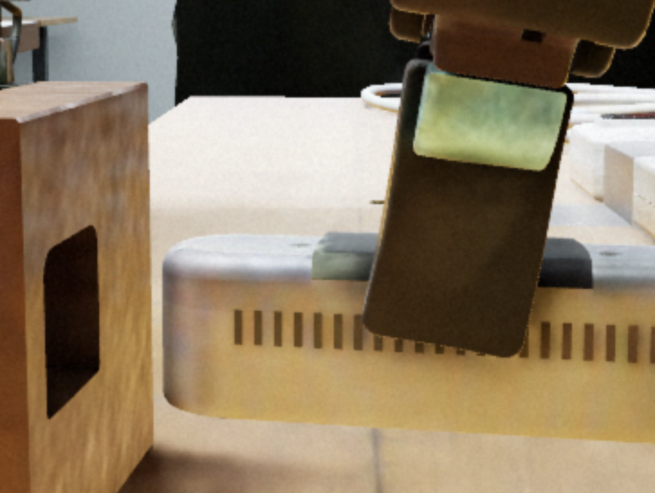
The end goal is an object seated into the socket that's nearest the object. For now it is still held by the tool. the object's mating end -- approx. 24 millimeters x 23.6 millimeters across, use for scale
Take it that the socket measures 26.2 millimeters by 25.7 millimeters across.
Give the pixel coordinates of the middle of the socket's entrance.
(73, 315)

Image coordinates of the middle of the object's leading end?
(164, 319)

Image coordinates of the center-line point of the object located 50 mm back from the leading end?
(494, 333)

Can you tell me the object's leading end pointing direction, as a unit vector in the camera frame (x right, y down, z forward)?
[-0.98, -0.01, 0.20]

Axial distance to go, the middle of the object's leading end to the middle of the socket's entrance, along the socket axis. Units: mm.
15.8 mm

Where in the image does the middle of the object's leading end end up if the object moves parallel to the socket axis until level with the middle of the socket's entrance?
(68, 314)

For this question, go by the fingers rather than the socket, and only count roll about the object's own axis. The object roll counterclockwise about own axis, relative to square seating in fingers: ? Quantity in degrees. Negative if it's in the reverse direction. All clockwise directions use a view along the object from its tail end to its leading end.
-3

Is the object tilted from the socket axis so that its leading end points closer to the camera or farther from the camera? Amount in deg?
Closer, 1°

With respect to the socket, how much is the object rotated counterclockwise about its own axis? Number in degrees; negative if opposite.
-2

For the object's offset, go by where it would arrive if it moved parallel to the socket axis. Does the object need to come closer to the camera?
No.
